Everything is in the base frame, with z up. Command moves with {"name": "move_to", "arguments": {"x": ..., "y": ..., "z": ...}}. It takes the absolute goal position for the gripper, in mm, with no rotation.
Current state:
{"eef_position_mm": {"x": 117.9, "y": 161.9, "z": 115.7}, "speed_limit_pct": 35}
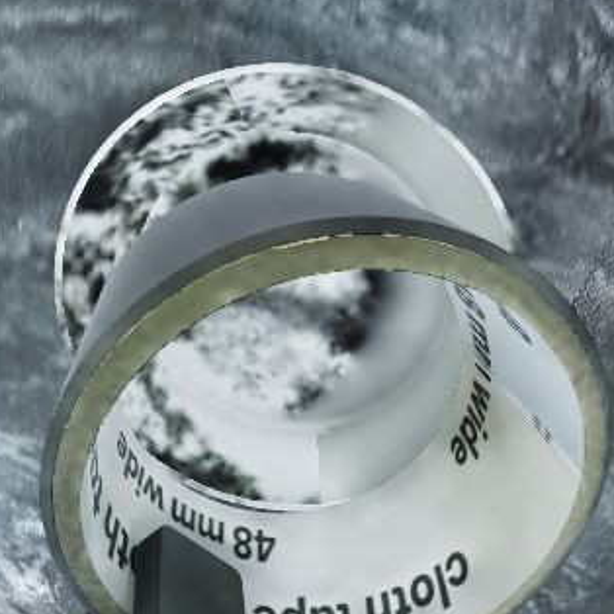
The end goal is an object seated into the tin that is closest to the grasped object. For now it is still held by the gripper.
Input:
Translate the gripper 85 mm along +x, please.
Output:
{"name": "move_to", "arguments": {"x": 202.9, "y": 161.9, "z": 115.7}}
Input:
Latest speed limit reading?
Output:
35%
